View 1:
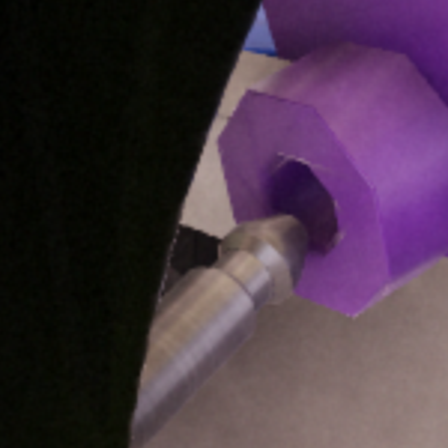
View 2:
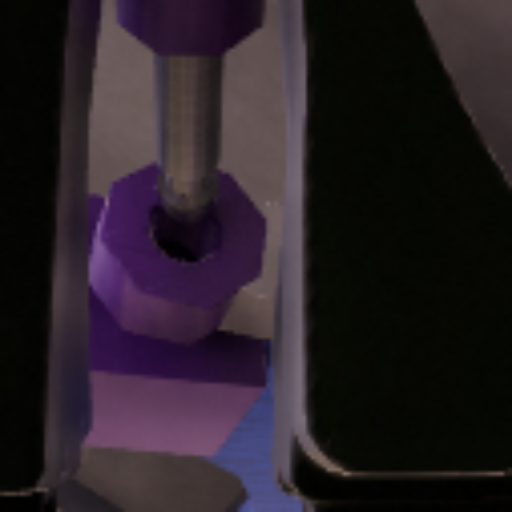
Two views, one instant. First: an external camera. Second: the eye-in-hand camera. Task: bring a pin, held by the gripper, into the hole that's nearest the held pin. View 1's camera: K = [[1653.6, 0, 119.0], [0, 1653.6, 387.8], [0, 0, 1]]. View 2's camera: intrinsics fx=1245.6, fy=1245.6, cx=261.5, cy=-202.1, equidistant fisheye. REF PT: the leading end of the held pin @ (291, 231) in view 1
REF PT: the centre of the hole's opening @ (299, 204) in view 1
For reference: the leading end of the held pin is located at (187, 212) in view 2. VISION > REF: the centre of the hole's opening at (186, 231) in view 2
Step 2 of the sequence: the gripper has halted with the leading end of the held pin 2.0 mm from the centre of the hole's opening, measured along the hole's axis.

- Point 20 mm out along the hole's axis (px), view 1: (136, 308)
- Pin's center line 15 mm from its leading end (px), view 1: (198, 325)
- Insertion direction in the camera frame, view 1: [0.76, -0.50, 0.41]
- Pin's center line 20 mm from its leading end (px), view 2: (188, 113)
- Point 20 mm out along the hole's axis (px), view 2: (221, 148)
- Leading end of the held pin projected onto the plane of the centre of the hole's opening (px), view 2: (184, 219)
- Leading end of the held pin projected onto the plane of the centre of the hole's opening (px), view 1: (306, 221)

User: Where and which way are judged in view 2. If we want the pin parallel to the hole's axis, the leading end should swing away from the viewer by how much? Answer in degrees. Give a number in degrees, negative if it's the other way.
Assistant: 1

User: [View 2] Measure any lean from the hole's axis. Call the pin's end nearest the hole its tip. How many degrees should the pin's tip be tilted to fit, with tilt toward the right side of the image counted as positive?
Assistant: -13°

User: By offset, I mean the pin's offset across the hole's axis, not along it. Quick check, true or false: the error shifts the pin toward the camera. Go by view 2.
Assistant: False
